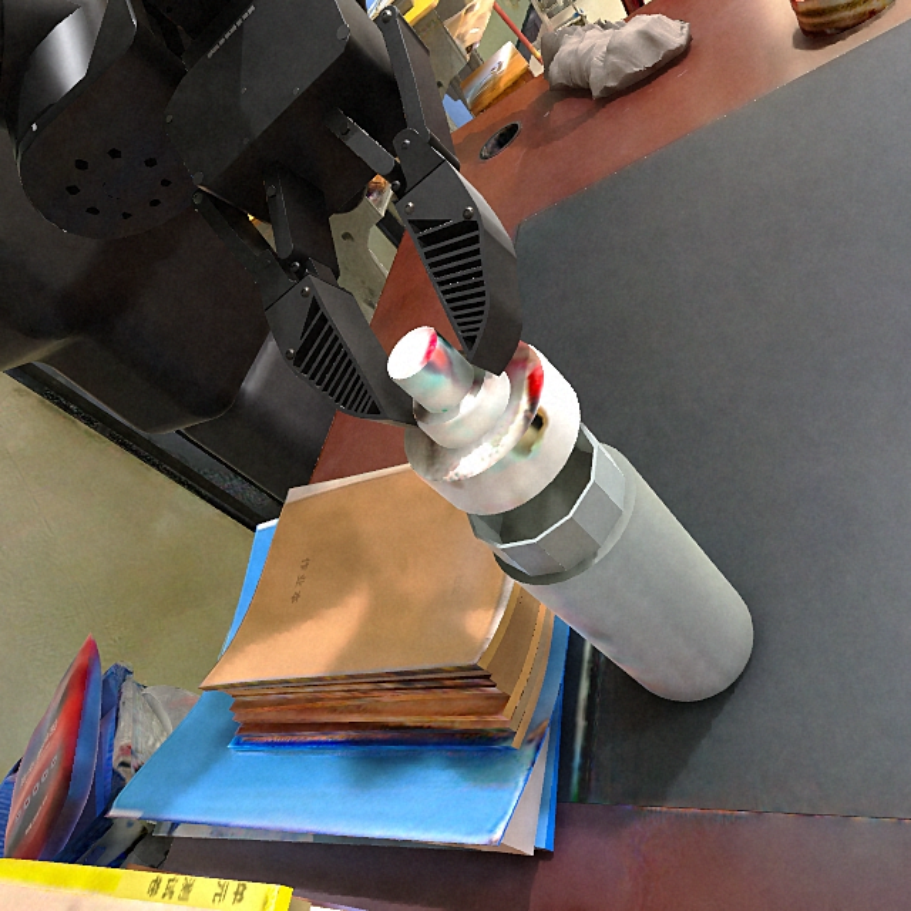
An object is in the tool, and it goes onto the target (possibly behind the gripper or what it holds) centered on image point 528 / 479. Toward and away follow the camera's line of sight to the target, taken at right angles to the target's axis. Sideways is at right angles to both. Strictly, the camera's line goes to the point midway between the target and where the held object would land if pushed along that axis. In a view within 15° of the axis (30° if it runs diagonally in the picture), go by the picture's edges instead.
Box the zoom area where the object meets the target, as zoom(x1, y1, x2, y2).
zoom(350, 340, 680, 670)
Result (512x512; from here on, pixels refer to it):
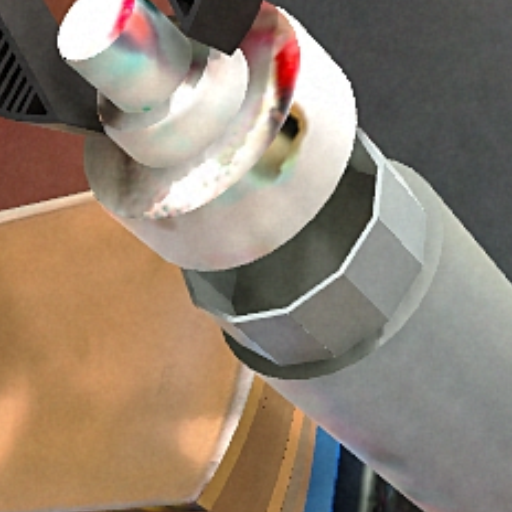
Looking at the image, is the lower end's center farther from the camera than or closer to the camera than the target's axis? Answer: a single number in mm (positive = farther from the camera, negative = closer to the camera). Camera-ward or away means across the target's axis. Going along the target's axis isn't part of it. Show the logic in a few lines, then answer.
Lower end at (239, 153), target at (276, 215)
Gap along the axis ≈ 6.8 mm
Pushed straight on, it lands at (254, 169)
Its miss has a component of 48.4 px farther from the camera
Scale that way ≈ 2.72 px/mm
Offset = 48.4 / 2.72 = 17.8 mm
So: 17.8
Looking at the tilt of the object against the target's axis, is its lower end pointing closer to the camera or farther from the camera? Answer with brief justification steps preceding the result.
Lower end at (239, 153)
50 mm back along its center line: (110, 33)
If it were straight, that would be at (105, 17)
The difference has a component of 12.8 px closer to the camera
At about 2.21 px/mm, that's 12.8 / 2.21 = 5.8 mm
Its upper end leans asin(5.8 / 50) = 7° that way, so its lower end points farther from the camera
So: Farther
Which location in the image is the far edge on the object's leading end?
(180, 96)
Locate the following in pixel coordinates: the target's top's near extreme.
(336, 277)
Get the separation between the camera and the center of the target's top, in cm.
24.4 cm
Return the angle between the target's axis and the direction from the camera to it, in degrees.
49
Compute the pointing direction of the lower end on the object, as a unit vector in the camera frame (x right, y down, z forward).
[0.58, 0.48, 0.66]
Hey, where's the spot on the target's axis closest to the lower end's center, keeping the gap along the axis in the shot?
(260, 199)
